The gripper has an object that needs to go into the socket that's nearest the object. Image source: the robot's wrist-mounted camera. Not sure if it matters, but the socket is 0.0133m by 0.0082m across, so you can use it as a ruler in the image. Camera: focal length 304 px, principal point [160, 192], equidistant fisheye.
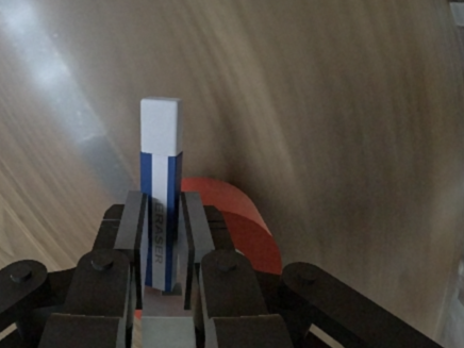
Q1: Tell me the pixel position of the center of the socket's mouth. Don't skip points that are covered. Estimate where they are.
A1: [176, 288]

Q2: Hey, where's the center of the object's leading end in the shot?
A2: [159, 283]

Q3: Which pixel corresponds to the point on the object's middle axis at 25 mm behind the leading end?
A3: [160, 235]

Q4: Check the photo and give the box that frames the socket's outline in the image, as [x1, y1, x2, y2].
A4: [160, 282, 193, 295]

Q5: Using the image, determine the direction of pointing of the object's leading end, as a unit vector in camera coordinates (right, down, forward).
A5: [-0.01, 0.89, 0.45]

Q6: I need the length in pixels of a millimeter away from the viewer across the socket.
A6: 1.6

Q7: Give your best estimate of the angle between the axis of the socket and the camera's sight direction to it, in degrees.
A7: 47

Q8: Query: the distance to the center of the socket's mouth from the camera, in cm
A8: 13.1 cm

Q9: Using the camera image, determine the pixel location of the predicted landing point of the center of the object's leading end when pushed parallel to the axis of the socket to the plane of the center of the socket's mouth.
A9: [159, 288]

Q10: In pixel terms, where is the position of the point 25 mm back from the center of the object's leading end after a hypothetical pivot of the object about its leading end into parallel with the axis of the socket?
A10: [160, 233]

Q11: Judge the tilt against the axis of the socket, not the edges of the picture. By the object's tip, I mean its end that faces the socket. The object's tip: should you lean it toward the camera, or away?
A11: toward

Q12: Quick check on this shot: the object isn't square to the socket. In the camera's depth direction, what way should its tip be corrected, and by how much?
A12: Toward the camera, 2°

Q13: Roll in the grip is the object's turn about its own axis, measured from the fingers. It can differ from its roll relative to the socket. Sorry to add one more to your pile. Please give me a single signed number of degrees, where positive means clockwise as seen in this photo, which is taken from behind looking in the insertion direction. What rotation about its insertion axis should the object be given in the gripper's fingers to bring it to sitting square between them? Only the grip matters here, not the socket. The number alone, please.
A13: -22

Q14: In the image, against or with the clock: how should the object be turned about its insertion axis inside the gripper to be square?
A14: against the clock

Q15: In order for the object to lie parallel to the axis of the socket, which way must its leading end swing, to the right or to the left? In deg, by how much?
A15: 0°

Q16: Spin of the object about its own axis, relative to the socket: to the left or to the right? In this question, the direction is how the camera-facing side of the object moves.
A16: left

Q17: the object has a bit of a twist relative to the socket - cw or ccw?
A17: cw

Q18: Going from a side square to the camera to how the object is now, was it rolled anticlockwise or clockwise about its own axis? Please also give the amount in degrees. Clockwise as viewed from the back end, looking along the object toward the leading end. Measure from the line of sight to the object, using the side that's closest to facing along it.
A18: 22° clockwise

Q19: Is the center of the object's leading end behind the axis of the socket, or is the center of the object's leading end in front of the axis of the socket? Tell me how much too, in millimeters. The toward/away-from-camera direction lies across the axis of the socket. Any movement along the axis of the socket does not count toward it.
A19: 0.2 mm behind
